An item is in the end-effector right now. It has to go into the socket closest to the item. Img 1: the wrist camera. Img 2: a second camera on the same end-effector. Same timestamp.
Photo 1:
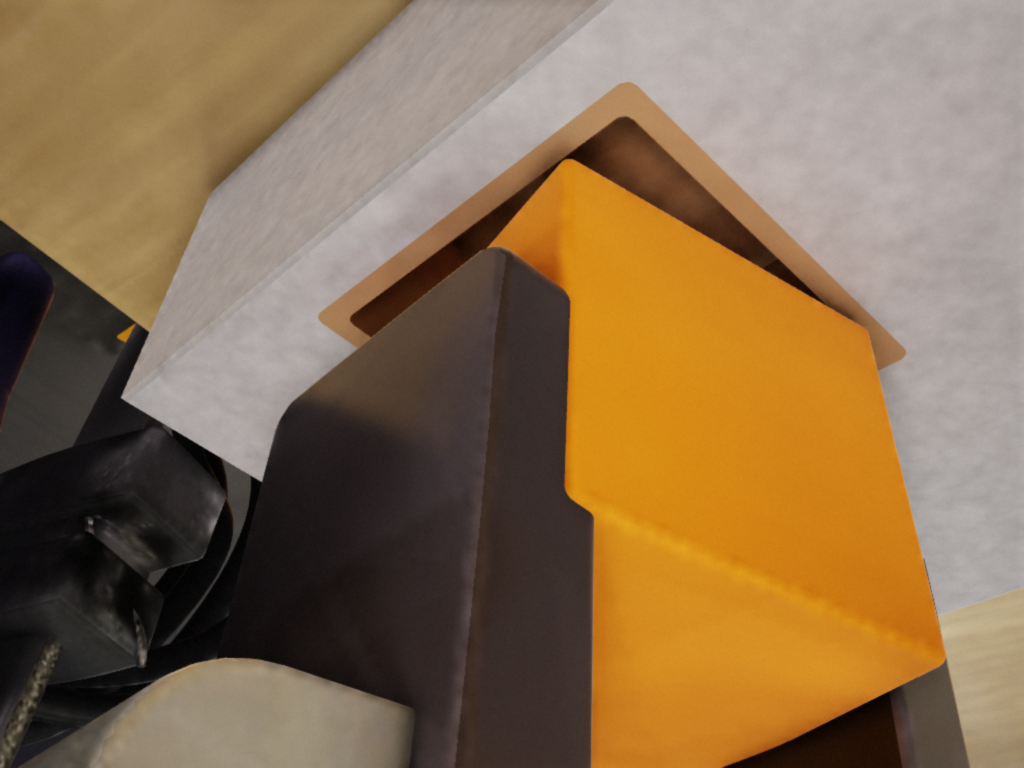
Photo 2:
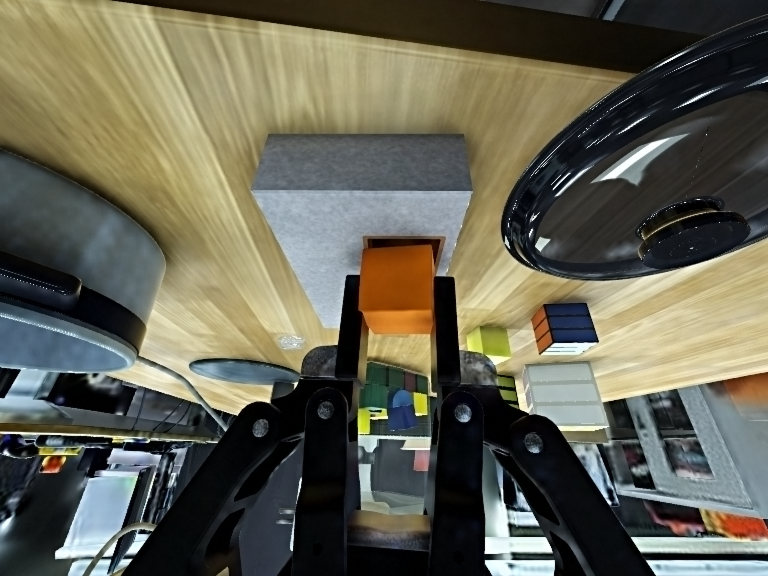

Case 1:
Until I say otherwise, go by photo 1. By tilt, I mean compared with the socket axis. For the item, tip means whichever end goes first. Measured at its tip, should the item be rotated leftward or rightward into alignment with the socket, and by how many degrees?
Rightward, 4°

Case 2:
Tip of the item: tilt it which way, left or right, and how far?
4° to the right

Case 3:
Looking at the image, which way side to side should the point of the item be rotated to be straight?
Right

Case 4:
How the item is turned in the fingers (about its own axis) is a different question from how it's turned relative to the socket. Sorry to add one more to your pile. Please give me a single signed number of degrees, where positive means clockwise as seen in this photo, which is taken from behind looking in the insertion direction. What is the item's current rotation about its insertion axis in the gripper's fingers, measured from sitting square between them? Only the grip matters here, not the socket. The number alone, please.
-9

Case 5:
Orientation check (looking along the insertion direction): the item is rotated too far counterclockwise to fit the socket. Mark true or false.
True

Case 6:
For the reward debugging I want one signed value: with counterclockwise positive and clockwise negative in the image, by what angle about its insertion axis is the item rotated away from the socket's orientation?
11°
